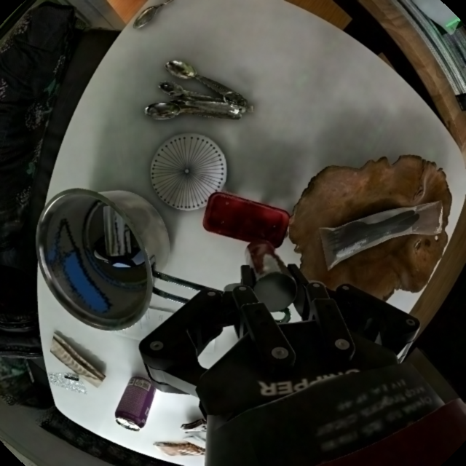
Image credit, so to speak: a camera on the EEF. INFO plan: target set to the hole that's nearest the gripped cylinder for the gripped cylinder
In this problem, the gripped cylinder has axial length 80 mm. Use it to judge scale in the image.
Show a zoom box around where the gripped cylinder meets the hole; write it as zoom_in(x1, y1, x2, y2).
zoom_in(130, 170, 320, 360)
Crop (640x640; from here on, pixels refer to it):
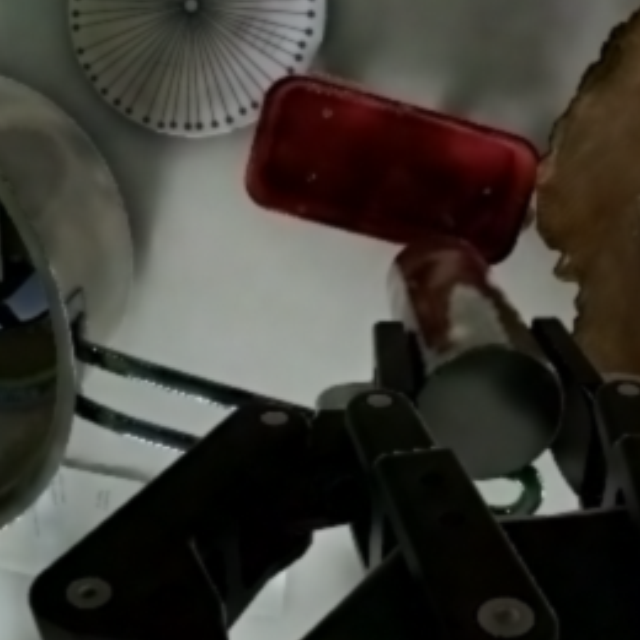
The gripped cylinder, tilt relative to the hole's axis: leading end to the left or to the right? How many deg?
left, 1°
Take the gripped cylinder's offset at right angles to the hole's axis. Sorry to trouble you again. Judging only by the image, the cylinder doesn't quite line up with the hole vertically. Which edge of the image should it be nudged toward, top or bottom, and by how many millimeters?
Top, 27.2 mm
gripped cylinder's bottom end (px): (438,285)
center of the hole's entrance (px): (394,173)
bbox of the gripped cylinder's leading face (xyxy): [385, 234, 490, 334]
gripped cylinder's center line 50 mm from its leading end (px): (464,354)
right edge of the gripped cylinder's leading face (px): (490,284)
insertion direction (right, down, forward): [0.00, -0.24, 0.97]
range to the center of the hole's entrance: 24.8 cm
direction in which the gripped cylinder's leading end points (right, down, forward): [-0.01, -0.24, 0.97]
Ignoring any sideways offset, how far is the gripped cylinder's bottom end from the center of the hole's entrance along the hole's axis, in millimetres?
Can't tell exactly from nearly end-on: probably 17 to 43 mm. A side view would settle it.
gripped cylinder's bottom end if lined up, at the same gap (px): (402,197)
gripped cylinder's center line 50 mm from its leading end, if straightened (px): (463,355)
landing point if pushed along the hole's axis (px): (425,249)
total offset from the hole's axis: 29.6 mm
